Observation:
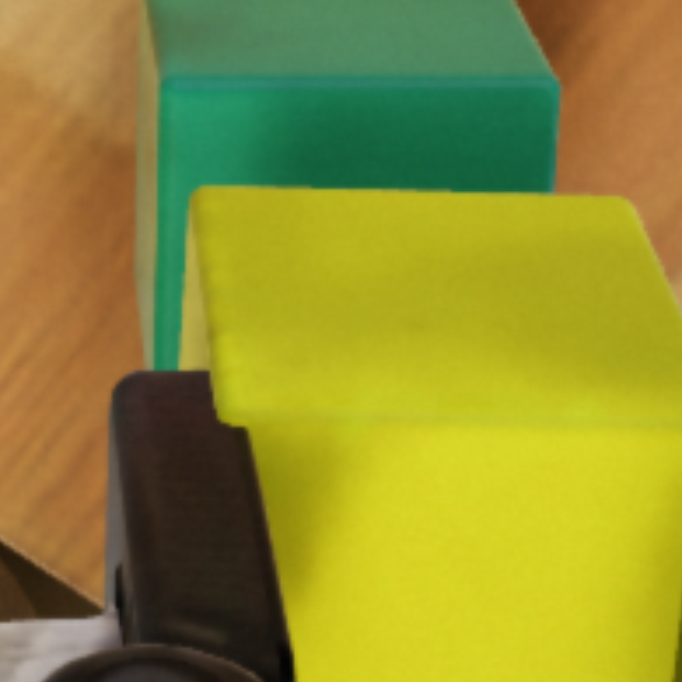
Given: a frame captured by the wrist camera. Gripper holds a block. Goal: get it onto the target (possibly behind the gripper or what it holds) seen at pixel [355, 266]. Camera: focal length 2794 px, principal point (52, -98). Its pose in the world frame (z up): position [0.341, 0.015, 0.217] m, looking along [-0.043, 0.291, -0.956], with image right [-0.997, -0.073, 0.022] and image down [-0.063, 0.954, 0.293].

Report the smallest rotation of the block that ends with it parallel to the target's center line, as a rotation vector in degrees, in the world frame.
[3, 0, 0]
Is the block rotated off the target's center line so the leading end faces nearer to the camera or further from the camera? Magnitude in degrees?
nearer, 3°
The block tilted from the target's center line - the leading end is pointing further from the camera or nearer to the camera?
nearer
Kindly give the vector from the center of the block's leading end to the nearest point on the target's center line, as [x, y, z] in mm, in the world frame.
[0.4, -0.2, 0.0]
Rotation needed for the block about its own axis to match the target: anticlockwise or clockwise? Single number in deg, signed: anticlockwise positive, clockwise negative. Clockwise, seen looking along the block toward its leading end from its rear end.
1
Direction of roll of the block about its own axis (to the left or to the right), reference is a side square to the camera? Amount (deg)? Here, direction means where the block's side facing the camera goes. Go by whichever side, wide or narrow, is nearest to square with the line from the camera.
right, 17°
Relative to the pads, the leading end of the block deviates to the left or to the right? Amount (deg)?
0°
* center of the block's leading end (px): (394, 380)
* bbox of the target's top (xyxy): [155, 81, 563, 444]
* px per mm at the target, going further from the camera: 12.4
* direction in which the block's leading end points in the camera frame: [-0.01, -0.35, 0.94]
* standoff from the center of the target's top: 17.9 mm
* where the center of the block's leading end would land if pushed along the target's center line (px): (360, 268)
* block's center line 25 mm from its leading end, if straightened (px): (453, 574)
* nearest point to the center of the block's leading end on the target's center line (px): (389, 377)
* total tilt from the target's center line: 3°
